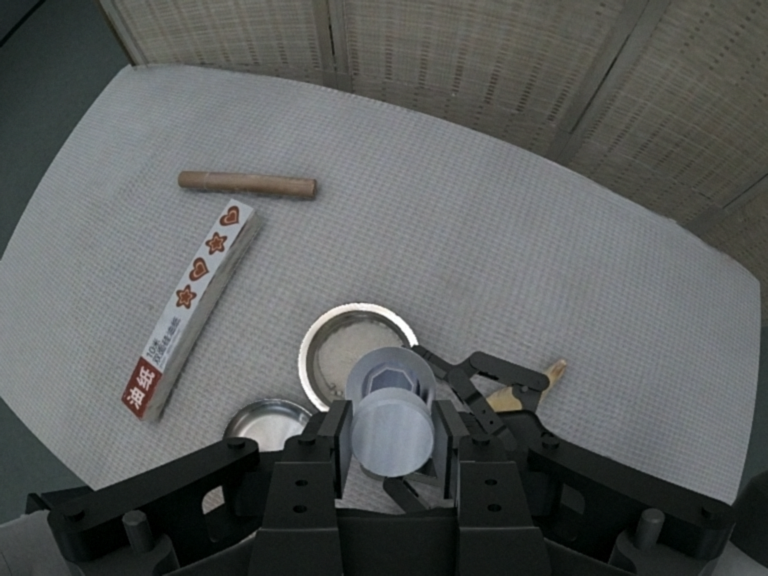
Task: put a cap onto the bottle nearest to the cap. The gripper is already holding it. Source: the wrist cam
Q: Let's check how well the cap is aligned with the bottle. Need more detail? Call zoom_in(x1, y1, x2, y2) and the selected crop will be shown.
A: zoom_in(320, 340, 480, 500)
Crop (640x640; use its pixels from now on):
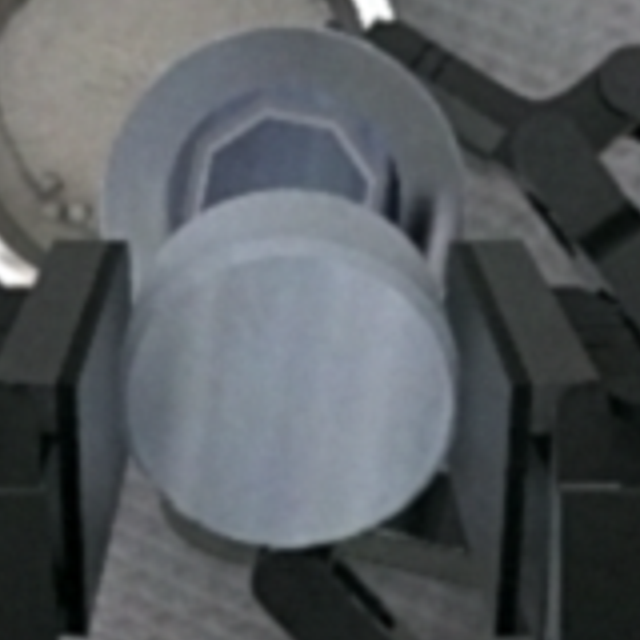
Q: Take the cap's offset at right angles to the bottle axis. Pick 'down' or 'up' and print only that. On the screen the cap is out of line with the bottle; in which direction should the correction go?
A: up
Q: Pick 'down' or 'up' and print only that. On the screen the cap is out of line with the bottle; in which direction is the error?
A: down
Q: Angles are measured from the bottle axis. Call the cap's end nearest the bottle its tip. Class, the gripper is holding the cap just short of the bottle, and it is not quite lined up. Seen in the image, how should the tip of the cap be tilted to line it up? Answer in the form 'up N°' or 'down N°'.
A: down 18°
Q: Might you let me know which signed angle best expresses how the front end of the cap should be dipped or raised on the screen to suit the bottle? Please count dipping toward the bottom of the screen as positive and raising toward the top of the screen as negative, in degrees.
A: +18°
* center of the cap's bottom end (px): (288, 338)
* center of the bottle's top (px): (285, 197)
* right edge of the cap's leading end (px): (446, 335)
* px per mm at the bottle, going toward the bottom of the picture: 7.9
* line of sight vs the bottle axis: 2°
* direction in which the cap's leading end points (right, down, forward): [0.02, -0.02, 1.00]
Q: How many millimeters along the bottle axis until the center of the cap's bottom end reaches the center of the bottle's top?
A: Unclear from nearly end-on: roughly 24 to 44 mm. A side view would settle it.
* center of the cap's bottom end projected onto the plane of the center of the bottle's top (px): (285, 318)
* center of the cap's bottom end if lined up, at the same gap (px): (288, 186)
